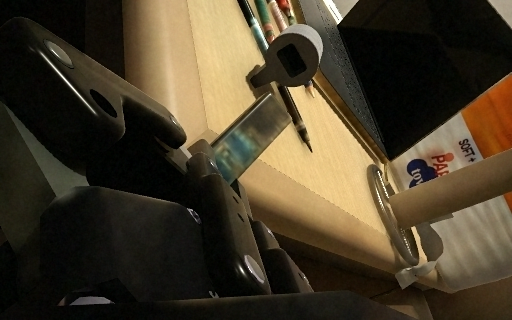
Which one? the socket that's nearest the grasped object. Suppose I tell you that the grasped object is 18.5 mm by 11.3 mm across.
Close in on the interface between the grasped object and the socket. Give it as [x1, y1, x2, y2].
[190, 10, 370, 190]
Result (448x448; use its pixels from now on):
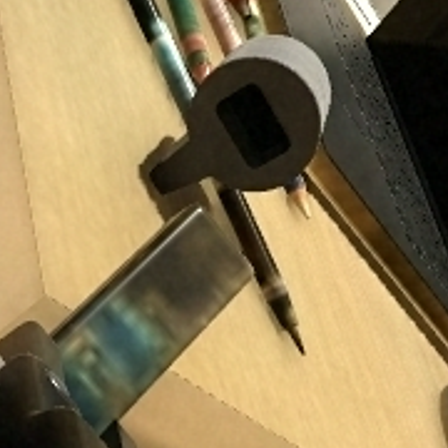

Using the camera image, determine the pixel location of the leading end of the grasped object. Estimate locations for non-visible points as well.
[216, 243]

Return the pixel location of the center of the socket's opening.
[252, 126]

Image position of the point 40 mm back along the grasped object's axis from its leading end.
[85, 374]

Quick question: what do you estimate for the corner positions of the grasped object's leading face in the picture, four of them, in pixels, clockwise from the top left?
[172, 216], [201, 196], [261, 270], [230, 286]

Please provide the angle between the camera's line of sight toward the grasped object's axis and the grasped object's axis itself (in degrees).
53.6 degrees

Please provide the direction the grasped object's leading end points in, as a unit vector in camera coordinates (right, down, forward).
[0.60, -0.64, 0.48]

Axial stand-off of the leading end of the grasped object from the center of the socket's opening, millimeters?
Can't tell exactly from nearly end-on: roughly 69 to 97 mm. A side view would help.

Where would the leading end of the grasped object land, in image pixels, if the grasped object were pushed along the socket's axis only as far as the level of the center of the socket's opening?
[264, 147]

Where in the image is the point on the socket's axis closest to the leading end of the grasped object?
[200, 215]

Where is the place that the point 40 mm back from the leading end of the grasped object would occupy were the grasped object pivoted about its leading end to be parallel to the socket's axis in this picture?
[175, 323]

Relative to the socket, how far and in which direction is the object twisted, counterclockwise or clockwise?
It's twisted 8.6° counterclockwise.

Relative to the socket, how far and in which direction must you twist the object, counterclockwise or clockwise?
Twist it 8.6° clockwise.

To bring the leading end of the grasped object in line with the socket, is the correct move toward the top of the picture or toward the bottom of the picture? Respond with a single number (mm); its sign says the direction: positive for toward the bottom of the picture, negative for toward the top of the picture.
-5

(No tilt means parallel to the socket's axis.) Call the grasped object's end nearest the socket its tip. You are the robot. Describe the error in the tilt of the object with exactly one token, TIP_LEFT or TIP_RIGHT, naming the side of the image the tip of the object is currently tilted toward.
TIP_RIGHT

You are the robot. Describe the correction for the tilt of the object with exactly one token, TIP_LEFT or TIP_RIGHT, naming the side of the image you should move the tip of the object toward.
TIP_LEFT

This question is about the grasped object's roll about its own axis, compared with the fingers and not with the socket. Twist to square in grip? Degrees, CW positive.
+8.6°

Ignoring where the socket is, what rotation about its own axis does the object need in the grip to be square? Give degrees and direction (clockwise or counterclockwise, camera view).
8.6° clockwise

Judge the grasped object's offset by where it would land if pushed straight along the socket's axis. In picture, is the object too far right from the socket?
Yes

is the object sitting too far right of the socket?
yes

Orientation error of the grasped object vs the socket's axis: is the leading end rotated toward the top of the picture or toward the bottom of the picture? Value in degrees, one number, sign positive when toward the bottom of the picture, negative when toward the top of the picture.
-21.0

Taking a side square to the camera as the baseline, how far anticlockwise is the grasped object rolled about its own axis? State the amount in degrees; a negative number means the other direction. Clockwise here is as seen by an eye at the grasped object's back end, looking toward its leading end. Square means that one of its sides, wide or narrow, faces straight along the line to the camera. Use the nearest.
-9.0
